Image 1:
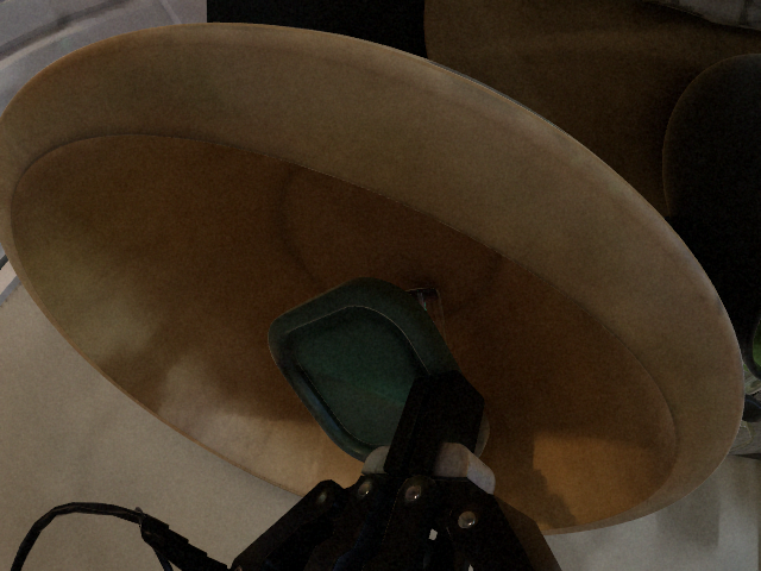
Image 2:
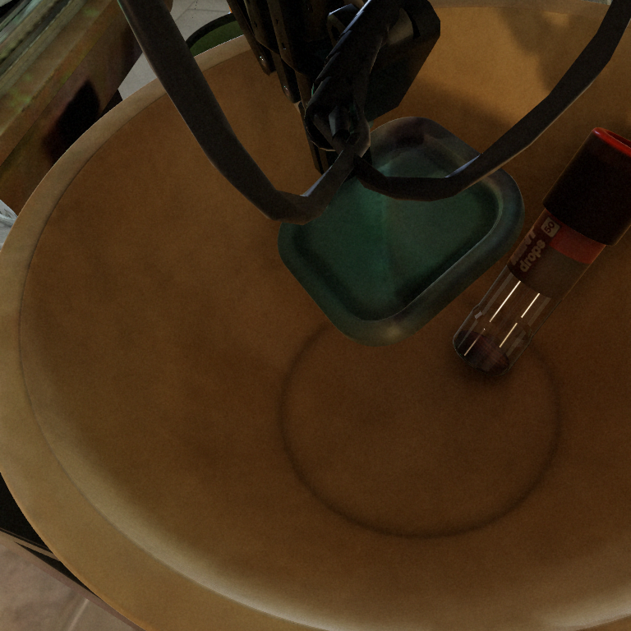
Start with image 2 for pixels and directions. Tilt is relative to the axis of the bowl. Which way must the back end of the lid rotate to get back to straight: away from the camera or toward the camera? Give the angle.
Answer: Away from the camera, 12°
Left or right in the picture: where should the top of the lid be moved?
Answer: Right
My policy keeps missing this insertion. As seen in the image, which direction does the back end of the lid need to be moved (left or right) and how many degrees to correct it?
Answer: Right, 18 degrees
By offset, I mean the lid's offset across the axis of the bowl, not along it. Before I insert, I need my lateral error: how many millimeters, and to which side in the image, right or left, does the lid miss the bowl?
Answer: 6.8 mm, left
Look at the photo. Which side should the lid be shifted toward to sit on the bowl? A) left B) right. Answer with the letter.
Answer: B
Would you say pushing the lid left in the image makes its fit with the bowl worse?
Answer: Yes
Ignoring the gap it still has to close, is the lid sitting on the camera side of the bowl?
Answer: No
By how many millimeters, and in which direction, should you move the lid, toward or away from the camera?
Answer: 26.2 mm toward the camera
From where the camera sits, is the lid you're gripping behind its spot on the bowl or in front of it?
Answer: Behind
